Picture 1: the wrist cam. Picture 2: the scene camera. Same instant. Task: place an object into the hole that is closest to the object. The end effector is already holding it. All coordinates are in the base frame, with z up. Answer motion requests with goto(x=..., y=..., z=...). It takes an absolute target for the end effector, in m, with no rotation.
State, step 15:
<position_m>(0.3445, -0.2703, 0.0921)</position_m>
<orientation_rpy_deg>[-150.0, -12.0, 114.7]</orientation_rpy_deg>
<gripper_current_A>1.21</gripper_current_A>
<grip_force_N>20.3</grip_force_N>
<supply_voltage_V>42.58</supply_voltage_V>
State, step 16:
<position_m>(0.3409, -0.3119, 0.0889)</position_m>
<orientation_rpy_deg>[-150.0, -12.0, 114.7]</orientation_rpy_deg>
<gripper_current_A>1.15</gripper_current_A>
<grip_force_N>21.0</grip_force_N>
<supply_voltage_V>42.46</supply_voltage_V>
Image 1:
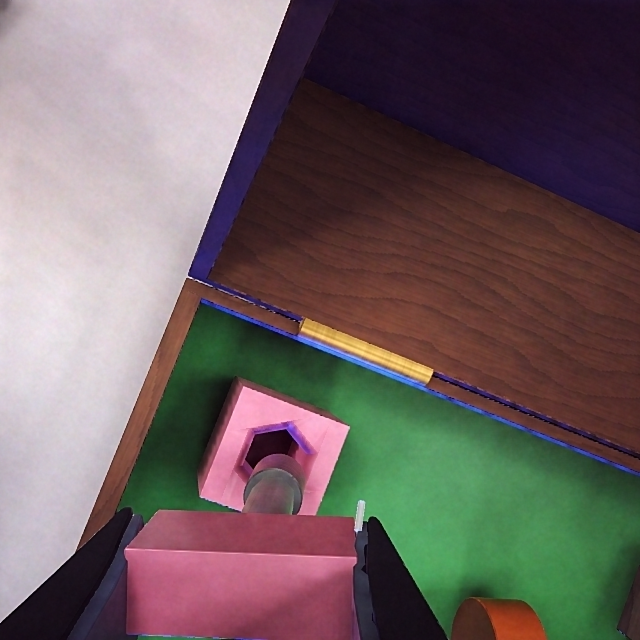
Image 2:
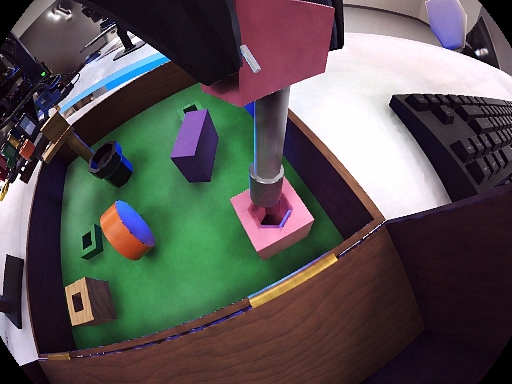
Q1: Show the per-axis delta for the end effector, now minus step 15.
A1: (-0.0036, -0.0416, -0.0032)
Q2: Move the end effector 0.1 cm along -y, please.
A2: goto(x=0.3409, y=-0.3129, z=0.0889)
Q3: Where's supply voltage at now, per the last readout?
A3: 42.46 V
